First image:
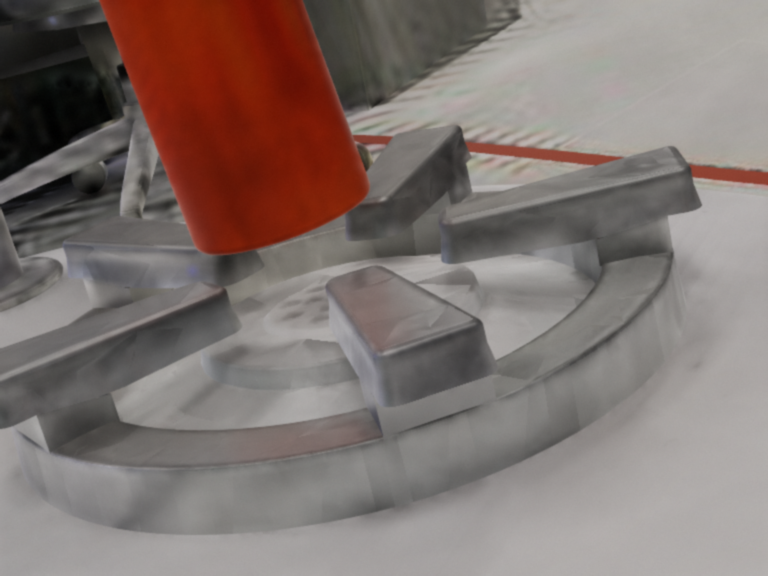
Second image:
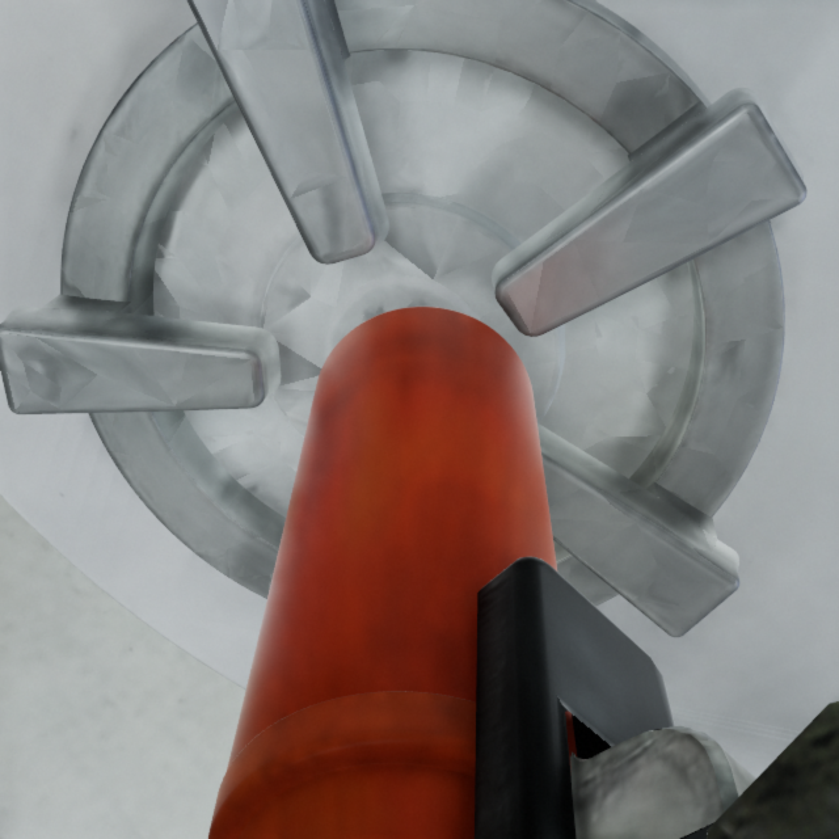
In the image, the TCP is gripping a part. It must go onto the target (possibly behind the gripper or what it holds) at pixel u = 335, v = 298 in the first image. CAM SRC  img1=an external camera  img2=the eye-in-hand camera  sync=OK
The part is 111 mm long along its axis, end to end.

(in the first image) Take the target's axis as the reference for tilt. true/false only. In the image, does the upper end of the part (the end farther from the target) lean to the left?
true
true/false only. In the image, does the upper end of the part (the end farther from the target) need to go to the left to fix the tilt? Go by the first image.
false
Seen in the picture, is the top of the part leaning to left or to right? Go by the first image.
left
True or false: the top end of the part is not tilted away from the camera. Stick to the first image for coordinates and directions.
False
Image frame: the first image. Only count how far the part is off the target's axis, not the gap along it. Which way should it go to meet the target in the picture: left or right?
Right
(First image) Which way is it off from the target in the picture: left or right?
Left
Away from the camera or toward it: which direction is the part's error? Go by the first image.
Away from the camera.
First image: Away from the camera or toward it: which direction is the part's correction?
Toward the camera.
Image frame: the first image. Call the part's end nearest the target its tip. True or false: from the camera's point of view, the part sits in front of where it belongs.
False
